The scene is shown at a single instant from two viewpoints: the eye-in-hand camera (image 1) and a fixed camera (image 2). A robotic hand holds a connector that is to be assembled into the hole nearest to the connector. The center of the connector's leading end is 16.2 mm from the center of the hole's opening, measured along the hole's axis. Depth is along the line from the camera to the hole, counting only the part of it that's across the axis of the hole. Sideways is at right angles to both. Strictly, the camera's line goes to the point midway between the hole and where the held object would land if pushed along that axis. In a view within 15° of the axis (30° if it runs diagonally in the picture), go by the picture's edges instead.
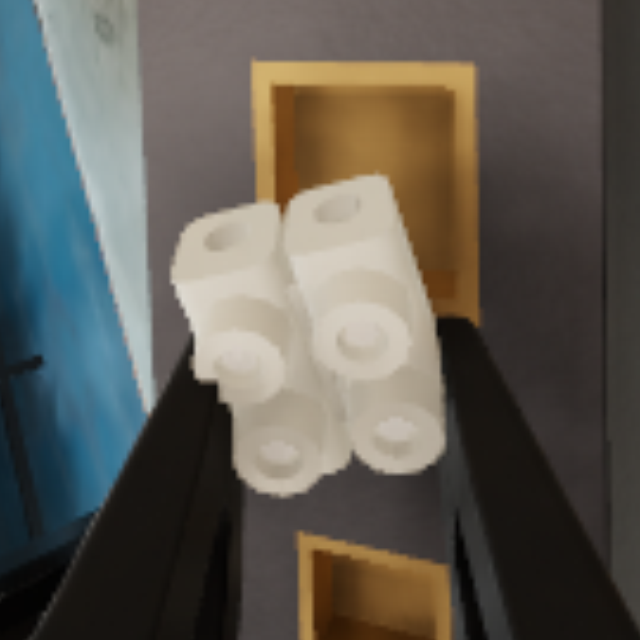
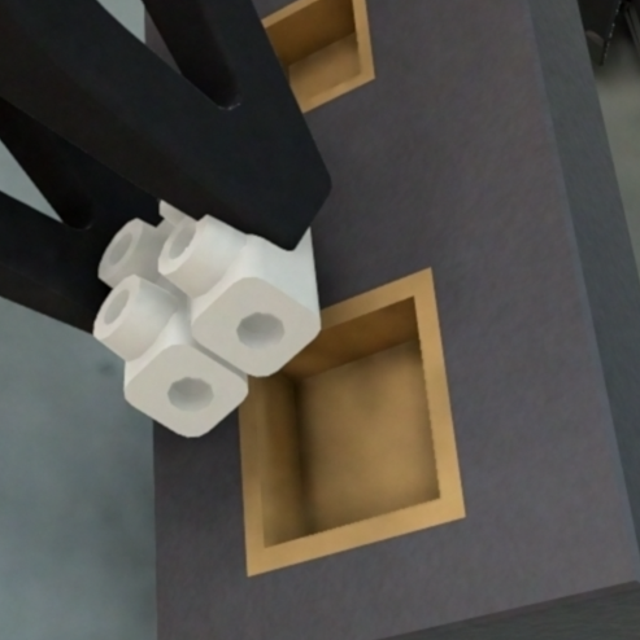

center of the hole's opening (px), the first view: [361, 188]
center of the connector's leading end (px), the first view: [320, 294]
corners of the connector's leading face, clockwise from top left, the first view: [187, 220], [385, 170], [449, 365], [263, 403]
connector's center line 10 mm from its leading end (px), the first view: [319, 365]
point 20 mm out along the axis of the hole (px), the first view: [312, 245]
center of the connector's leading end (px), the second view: [255, 314]
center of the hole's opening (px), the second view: [339, 422]
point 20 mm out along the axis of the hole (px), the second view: [233, 354]
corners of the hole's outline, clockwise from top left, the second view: [252, 356], [414, 295], [440, 498], [264, 548]
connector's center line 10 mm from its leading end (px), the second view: [183, 267]
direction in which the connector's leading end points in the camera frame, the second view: [0.81, 0.51, 0.29]
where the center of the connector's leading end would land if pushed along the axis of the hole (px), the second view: [338, 370]
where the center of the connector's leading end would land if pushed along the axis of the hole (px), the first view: [358, 241]

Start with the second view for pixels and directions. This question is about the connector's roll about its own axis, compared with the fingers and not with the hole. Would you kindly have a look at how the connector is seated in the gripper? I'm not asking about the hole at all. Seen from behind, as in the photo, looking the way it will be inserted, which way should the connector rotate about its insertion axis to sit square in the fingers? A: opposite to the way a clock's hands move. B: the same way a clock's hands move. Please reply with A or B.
B

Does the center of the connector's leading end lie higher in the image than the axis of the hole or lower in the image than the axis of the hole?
higher

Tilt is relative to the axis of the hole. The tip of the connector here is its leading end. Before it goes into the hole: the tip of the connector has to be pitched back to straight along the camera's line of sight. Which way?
Away from the lens

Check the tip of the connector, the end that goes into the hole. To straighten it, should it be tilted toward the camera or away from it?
Away from it

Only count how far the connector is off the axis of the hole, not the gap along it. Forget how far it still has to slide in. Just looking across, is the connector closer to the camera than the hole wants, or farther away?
farther away

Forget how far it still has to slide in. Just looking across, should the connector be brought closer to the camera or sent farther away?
closer

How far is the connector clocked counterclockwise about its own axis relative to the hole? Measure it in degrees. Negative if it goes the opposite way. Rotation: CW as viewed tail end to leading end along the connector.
14

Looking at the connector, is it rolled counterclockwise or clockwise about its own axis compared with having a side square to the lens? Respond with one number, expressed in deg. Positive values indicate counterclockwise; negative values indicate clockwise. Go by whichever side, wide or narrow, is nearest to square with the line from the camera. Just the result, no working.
-29

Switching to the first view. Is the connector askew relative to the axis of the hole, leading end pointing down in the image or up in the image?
up
